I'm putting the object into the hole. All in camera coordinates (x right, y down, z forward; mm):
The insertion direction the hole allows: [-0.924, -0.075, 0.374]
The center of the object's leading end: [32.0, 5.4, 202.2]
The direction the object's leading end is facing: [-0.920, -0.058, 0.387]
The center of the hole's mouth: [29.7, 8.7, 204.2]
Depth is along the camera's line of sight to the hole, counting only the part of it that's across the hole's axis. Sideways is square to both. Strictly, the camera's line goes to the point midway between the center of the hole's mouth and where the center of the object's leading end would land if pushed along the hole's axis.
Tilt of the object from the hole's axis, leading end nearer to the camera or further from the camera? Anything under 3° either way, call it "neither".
neither
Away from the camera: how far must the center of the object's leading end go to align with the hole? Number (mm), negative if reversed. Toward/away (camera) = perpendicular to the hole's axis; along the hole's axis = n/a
1.2
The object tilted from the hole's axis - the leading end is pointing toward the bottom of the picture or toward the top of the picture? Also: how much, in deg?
1° down
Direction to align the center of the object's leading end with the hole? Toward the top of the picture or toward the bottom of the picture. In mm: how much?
3.5 mm down
